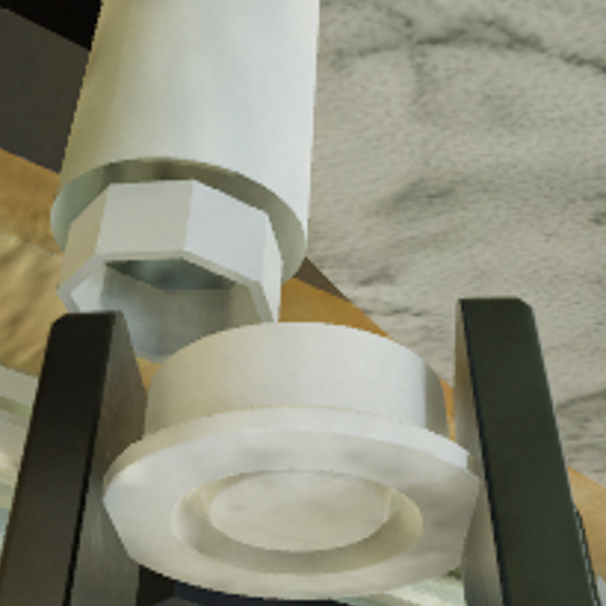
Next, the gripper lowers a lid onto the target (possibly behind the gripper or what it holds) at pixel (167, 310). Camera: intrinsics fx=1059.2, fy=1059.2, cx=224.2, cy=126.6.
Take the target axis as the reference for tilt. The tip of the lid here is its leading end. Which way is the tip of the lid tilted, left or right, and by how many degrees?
Left, 3 degrees
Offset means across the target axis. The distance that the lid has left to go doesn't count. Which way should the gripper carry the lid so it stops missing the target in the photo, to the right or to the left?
It should carry it to the left.
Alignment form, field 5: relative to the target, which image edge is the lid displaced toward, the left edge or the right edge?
Right edge
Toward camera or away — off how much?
1.2 mm toward the camera.
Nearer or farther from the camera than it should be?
nearer
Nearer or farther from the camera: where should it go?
farther
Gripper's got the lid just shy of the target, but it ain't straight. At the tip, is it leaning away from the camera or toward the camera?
Away
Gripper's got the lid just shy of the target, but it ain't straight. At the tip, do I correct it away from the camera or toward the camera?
Toward
